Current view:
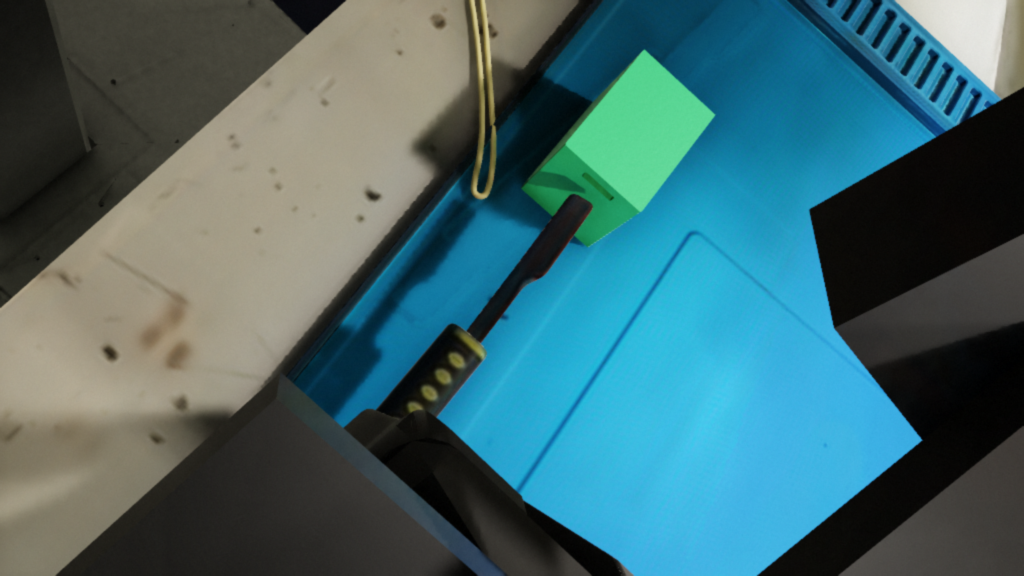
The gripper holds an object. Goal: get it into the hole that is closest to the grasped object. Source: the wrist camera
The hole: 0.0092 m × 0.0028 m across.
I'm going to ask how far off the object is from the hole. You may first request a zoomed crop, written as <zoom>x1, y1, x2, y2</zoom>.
<zoom>500, 160, 650, 310</zoom>
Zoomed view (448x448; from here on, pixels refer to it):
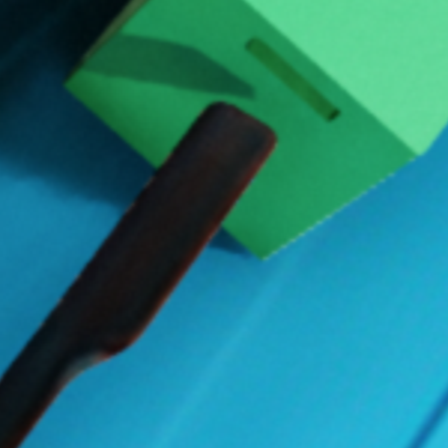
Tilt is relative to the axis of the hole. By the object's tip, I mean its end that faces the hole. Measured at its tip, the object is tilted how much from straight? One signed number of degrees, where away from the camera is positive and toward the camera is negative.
-3°
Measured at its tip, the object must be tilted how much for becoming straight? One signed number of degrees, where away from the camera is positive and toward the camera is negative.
+3°
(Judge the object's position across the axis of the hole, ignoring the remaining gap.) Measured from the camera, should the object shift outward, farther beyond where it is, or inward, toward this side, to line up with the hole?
Inward
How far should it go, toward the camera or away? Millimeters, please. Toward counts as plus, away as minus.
+2.1 mm
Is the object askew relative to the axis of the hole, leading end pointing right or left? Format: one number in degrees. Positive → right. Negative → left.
1
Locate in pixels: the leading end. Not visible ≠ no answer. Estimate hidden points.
(253,114)
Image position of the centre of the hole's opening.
(292,79)
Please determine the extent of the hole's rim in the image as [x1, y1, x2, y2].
[245, 36, 339, 121]
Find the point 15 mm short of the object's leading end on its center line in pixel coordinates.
(141,250)
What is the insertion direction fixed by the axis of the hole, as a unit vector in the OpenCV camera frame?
[0.58, -0.72, 0.37]
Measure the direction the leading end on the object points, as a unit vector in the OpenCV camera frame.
[0.60, -0.73, 0.33]
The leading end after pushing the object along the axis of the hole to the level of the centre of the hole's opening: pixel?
(278,84)
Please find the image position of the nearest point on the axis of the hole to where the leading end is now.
(268,109)
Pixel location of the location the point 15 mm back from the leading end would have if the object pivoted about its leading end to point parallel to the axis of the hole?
(146,249)
